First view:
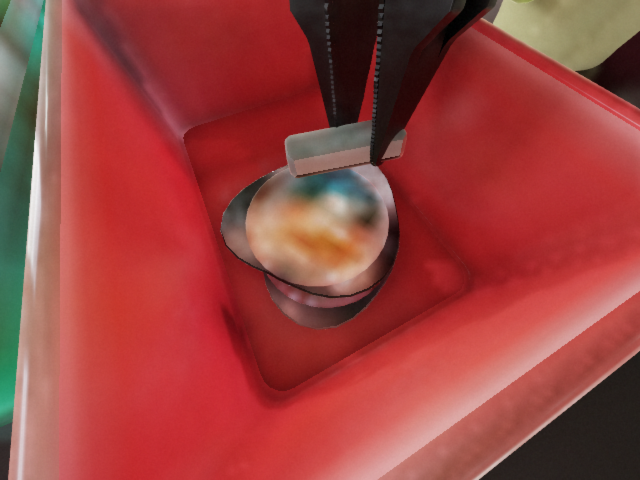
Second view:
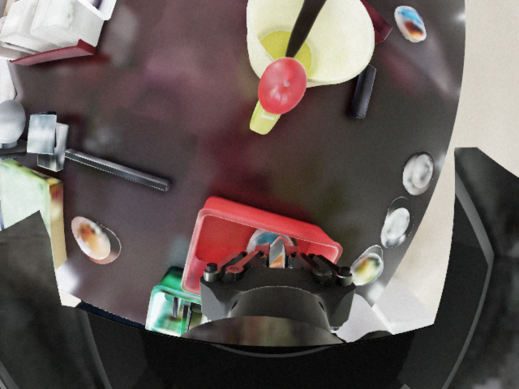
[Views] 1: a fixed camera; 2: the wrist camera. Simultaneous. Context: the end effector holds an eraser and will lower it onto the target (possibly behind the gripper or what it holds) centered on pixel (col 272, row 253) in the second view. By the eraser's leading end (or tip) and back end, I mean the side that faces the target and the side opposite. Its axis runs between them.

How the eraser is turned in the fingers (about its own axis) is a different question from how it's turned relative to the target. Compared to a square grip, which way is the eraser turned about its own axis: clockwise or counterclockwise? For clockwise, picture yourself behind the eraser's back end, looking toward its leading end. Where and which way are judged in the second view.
clockwise
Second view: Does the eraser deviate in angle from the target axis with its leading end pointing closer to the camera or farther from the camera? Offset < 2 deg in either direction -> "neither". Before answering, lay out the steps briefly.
Leading end at [274, 249]
10 mm back along its center line: [273, 254]
If it were straight, that would be at [275, 254]
The difference has a component of 1.2 px closer to the camera
At about 0.79 px/mm, that's 1.2 / 0.79 = 1.5 mm
Its back end leans asin(1.5 / 10) = 9° that way, so its leading end points farther from the camera
Answer: farther
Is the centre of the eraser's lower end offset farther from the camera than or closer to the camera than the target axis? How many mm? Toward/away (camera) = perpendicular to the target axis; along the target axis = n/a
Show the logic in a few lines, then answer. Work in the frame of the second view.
The second view: leading end at [274, 249], target at [272, 253]
The first view: leading end at [344, 160], target at [319, 214]
Let g be the gap along the axis, d the offset away from the second view's camera, and s the offset to the right in the second view
s ≈ 2.5 mm
In the second view it looks -3.3 mm out along the axis: 0.56 g + 0.83 d - 0.01 s = -3.3
In the first view it looks 17.5 mm out along the axis: 0.52 g - 0.76 d - 0.38 s = 17.5
Solving: g = 15.0 mm, d = -14.0 mm
Answer: 14.0 mm closer
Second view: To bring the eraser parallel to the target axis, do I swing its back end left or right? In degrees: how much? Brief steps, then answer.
Leading end at [274, 249]
10 mm back along its center line: [273, 254]
If it were straight, that would be at [275, 254]
The difference has a component of 1.7 px left
At about 0.97 px/mm, that's 1.7 / 0.97 = 1.8 mm
Its back end leans asin(1.8 / 10) = 10° that way, so its leading end points right
Answer: 10 deg right
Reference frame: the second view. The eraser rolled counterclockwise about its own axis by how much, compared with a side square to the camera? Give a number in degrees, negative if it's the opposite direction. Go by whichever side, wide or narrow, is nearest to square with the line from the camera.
-34
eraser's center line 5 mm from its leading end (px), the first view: [343, 145]
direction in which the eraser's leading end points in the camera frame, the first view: [0.11, 0.60, 0.79]
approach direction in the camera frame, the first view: [0.01, 0.42, 0.91]
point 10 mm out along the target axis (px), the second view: [274, 258]
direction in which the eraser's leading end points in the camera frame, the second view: [0.09, -0.20, 0.97]
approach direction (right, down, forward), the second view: [-0.13, -0.29, 0.95]
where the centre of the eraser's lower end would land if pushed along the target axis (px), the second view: [271, 243]
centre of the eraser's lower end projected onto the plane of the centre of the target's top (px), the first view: [340, 188]
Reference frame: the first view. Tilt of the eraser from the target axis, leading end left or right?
right
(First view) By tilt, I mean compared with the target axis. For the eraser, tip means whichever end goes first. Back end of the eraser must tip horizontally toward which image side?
Right
